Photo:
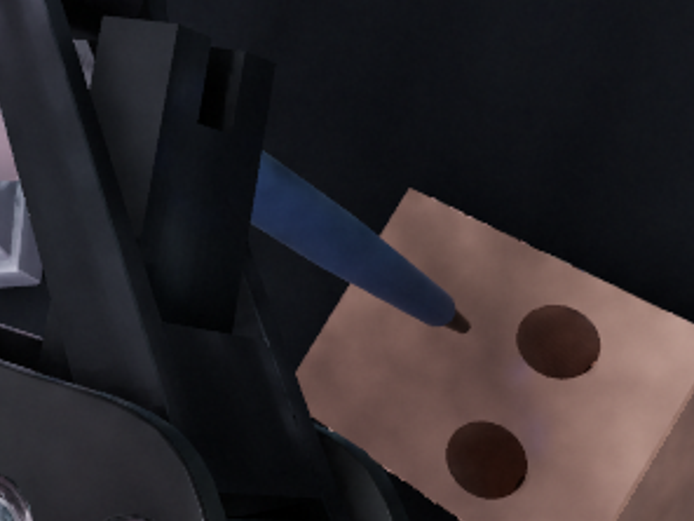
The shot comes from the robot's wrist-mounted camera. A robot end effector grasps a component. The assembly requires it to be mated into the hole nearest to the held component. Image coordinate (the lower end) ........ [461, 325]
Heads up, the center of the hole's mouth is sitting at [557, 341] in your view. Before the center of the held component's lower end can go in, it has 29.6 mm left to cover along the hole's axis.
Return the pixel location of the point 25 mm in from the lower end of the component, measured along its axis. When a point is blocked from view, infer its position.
[384, 273]
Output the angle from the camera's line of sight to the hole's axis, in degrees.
25
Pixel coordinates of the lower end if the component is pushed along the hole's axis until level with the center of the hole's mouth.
[540, 385]
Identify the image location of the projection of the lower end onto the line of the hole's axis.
[480, 278]
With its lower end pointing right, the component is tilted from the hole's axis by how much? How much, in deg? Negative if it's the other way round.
1
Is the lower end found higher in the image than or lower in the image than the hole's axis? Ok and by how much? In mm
5.6 mm lower
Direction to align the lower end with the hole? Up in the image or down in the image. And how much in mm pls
5.6 mm up
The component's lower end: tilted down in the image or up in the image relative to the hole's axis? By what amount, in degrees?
1 degree up
